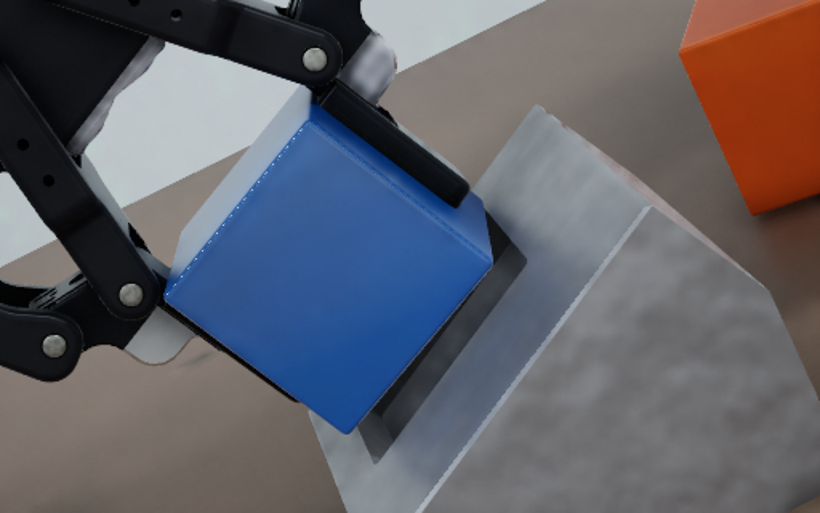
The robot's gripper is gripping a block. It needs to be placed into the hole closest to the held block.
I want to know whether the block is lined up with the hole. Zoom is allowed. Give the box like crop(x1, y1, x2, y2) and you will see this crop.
crop(200, 43, 670, 513)
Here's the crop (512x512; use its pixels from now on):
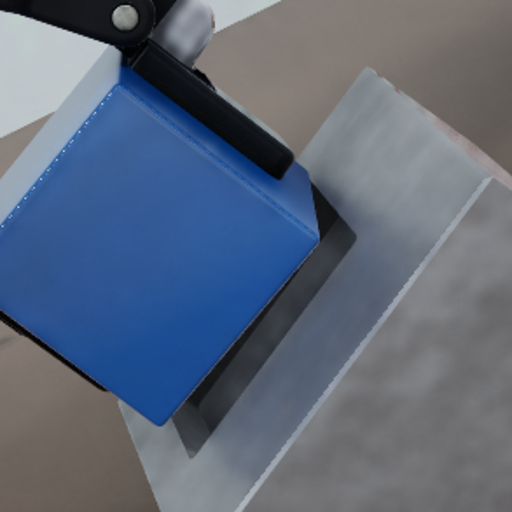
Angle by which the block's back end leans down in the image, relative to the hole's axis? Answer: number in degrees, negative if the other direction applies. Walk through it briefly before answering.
Leading end at (238, 297)
30 mm back along its center line: (120, 206)
If it were straight, that would be at (117, 214)
The difference has a component of 7.8 px up in the image
At about 5.11 px/mm, that's 7.8 / 5.11 = 1.5 mm
Its back end leans asin(1.5 / 30) = 3° that way, so its leading end points down in the image
=> -3
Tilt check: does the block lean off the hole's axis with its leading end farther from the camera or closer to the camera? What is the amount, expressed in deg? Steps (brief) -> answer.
Leading end at (238, 297)
30 mm back along its center line: (120, 206)
If it were straight, that would be at (117, 214)
The difference has a component of 3.3 px farther from the camera
At about 1.23 px/mm, that's 3.3 / 1.23 = 2.7 mm
Its back end leans asin(2.7 / 30) = 5° that way, so its leading end points closer to the camera
=> closer, 5 deg
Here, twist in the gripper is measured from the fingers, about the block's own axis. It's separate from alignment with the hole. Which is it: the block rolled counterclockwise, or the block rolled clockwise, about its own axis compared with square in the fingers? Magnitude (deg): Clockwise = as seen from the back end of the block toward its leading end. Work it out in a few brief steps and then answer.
Across its leading end, its midline runs from (161, 388) to (317, 204)
Square in the fingers, that would run from (162, 393) to (316, 201)
So it's rolled about 7° clockwise
=> clockwise, 7 deg
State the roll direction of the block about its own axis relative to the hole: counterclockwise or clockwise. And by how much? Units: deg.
clockwise, 7 deg
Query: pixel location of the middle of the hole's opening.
(250, 311)
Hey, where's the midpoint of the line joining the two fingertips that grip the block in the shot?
(209, 274)
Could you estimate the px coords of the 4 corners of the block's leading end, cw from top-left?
(311, 172), (323, 240), (160, 432), (162, 348)
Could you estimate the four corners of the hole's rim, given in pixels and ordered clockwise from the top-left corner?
(304, 172), (358, 237), (191, 461), (152, 376)
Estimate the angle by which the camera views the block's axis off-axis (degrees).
78 deg
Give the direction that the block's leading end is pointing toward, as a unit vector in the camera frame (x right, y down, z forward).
[0.78, 0.60, 0.19]
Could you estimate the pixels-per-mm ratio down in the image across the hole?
5.0
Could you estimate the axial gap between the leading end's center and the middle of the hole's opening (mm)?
3.4 mm
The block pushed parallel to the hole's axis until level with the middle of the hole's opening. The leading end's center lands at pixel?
(252, 306)
